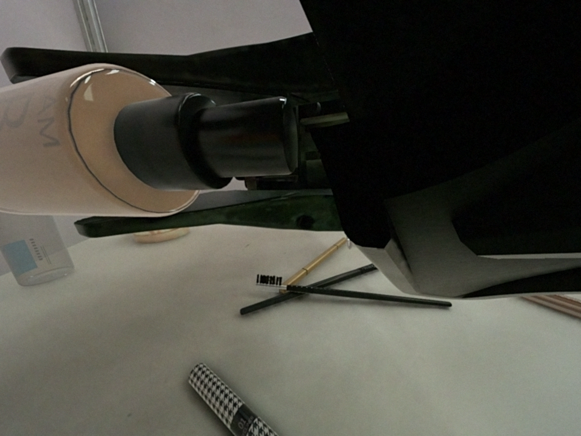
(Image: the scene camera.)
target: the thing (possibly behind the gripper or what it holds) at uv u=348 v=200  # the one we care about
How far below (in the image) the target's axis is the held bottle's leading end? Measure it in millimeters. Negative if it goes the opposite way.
-14.9

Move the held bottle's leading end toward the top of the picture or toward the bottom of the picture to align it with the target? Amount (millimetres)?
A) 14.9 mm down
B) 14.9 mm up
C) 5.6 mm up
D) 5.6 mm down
A

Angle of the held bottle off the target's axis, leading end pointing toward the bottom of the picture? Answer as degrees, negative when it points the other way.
1
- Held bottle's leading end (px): (292, 138)
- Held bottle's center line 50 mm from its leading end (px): (128, 153)
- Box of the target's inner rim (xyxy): [345, 151, 352, 247]
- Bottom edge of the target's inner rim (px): (347, 243)
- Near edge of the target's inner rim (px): (352, 211)
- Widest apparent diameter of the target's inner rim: 95 px
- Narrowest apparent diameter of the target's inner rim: 6 px
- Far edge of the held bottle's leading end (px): (298, 143)
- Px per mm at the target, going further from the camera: 0.8
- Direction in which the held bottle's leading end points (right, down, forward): [0.97, 0.01, -0.23]
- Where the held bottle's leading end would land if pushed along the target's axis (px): (349, 131)
